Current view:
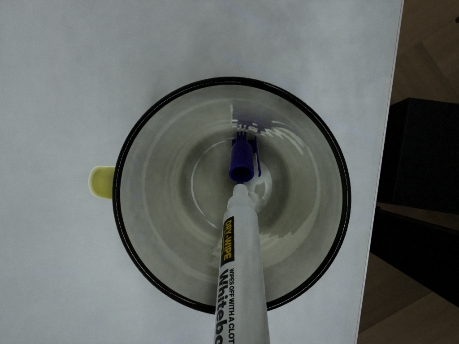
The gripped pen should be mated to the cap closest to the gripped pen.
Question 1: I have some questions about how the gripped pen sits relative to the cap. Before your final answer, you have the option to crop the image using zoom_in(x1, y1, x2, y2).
zoom_in(190, 130, 290, 230)
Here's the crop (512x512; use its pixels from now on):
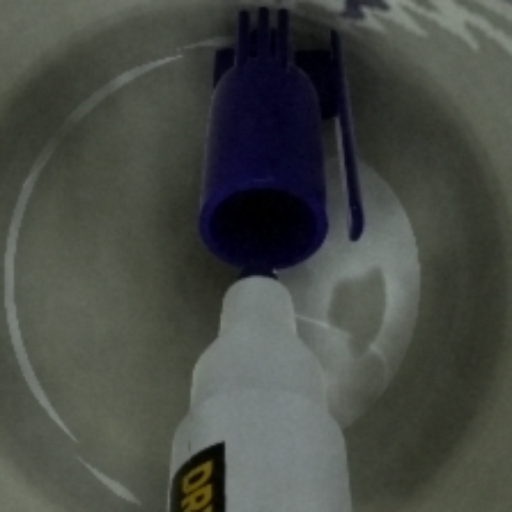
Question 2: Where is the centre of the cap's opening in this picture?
[263, 228]
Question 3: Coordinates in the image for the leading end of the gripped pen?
[257, 262]
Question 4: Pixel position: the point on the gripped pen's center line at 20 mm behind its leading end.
[258, 385]
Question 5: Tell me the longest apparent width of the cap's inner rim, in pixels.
109 px
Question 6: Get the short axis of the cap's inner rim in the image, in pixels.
77 px
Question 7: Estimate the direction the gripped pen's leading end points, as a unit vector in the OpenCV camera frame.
[0.04, -0.54, 0.84]
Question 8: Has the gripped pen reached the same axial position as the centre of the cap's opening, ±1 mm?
No
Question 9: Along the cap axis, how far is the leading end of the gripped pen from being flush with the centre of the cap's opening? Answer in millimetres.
11 mm
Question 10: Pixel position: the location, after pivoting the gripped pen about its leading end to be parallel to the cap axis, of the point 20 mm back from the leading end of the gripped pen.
[254, 412]
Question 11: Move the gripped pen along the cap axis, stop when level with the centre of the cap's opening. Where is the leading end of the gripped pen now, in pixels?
[258, 197]
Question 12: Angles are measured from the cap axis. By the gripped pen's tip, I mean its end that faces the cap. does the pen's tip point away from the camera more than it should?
yes
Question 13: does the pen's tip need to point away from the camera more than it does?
no
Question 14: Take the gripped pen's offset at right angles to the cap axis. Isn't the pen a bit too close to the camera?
Yes
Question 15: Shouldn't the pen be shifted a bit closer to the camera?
No
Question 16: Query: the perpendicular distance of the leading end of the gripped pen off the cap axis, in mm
5 mm
